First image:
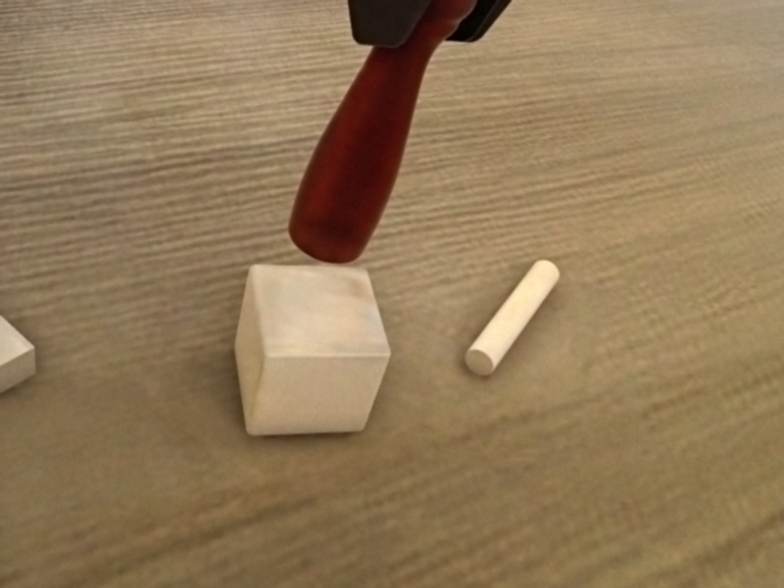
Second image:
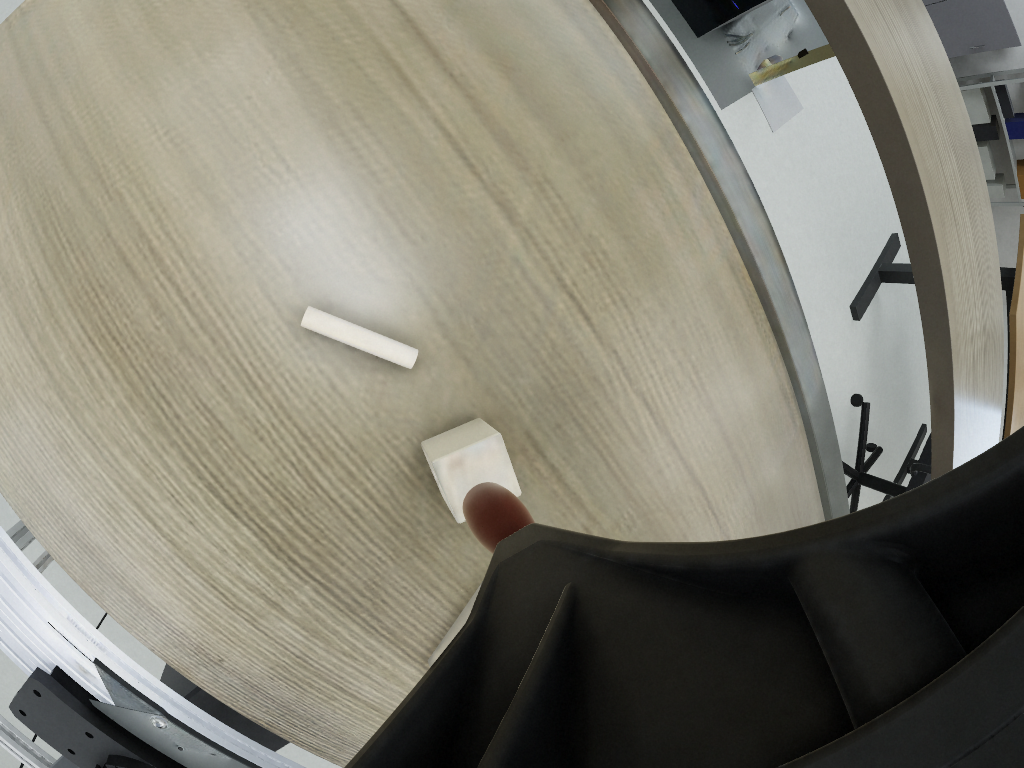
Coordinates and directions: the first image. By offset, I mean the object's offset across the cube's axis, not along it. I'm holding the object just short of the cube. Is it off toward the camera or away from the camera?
It's off away from the camera.
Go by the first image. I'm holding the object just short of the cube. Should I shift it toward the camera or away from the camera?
I should shift it toward the camera.
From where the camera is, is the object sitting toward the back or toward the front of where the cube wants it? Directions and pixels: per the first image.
back
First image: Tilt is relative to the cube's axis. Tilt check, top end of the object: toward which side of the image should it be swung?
Left
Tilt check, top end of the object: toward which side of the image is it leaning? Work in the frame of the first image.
Right
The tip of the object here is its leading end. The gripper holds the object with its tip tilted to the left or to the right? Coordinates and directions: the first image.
The tip is tilted to the left.
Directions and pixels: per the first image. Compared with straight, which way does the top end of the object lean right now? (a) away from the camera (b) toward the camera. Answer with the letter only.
a
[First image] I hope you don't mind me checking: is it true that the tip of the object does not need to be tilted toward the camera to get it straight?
Yes
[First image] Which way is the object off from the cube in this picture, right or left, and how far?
Left, 2 mm
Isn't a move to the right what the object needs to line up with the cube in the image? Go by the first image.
Yes
